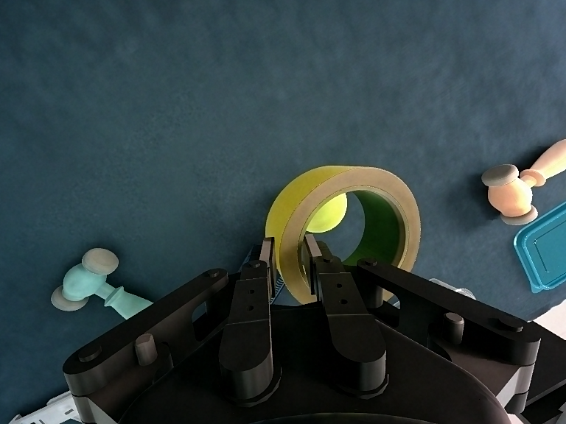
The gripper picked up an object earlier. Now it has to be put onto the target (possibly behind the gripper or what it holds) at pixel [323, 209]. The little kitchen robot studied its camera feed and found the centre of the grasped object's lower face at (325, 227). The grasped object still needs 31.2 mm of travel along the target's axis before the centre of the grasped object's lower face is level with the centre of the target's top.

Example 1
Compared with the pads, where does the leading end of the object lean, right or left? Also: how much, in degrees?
left, 13 degrees
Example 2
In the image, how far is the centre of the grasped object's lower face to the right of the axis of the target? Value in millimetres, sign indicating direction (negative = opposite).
-6
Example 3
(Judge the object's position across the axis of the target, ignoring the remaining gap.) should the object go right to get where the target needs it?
yes
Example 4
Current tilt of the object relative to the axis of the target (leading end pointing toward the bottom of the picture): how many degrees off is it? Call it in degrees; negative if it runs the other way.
0
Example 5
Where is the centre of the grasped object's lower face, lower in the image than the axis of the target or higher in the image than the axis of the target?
lower
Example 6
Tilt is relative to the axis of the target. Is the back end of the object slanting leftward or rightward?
It slants rightward.
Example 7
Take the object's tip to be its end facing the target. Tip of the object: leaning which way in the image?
Left
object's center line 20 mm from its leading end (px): (336, 233)
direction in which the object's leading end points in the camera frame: [-0.24, -0.20, 0.95]
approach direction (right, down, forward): [-0.07, -0.22, 0.97]
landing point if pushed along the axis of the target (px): (317, 218)
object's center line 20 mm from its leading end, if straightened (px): (332, 234)
